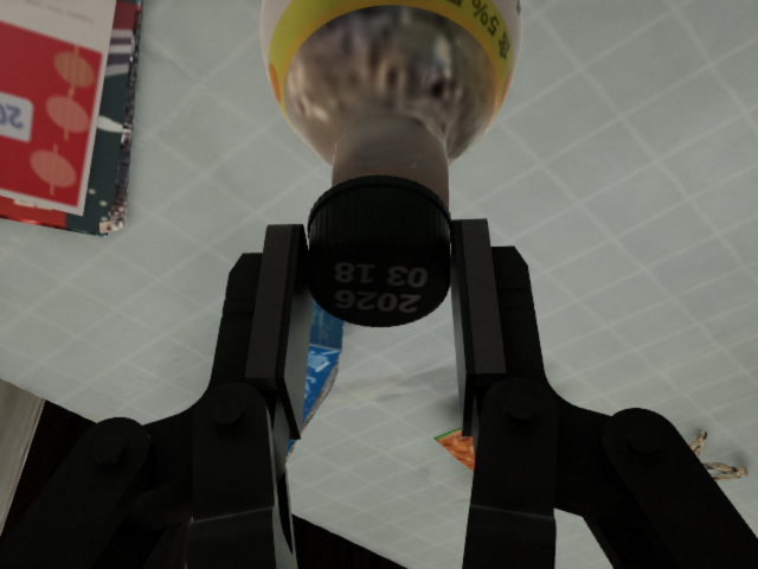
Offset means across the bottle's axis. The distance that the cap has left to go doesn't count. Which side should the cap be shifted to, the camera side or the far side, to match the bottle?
The camera side, 2.7 mm.
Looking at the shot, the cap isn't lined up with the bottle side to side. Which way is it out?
Left
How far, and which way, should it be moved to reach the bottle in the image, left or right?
2.1 mm right
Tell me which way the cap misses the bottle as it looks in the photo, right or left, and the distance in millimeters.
Left, 2.1 millimeters
